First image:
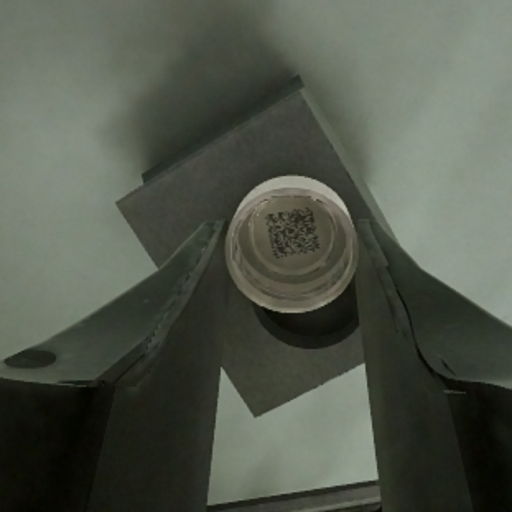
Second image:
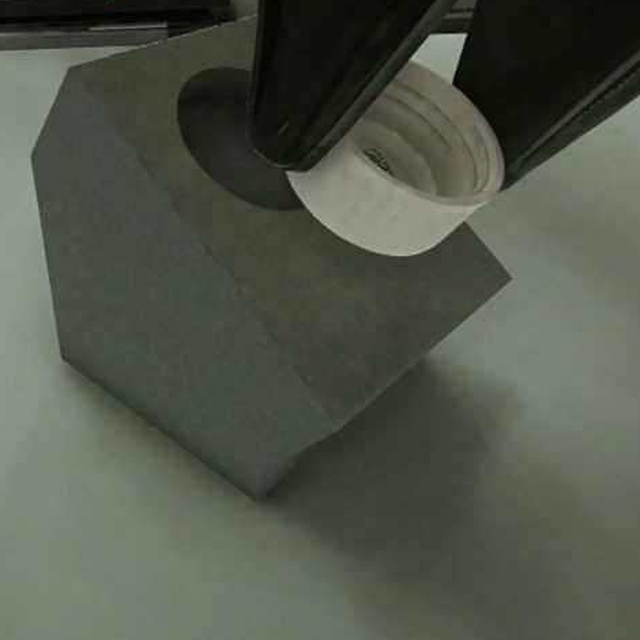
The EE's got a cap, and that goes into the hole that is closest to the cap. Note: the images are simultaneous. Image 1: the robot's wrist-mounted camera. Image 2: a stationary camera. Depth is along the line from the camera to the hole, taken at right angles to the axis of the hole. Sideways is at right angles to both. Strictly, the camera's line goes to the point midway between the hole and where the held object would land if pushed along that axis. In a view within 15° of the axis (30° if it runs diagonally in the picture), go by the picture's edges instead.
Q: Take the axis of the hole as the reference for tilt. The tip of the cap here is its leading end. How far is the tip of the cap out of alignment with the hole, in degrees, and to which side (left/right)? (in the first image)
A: 4 degrees, left
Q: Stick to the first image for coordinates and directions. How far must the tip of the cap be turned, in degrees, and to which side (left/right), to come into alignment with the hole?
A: 4 degrees, right
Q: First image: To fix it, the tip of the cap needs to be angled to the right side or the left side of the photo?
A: It needs to be angled to the right side.
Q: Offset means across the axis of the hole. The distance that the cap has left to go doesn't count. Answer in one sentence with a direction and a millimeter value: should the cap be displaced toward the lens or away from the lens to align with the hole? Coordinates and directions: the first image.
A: It should be displaced 23 mm away from the lens.
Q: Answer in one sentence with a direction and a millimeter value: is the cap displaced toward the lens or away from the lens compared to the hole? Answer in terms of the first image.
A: It is displaced 23 mm toward the lens.
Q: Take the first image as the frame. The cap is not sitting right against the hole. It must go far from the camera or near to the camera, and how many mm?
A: Far from the camera, by 23 mm.
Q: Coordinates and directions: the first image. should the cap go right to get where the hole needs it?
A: yes
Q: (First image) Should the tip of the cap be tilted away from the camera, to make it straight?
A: Yes
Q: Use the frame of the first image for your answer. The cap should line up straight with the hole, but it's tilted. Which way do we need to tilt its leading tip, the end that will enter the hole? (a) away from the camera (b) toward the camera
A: a
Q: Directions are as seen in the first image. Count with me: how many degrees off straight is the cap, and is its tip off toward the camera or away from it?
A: 3 degrees, toward the camera.
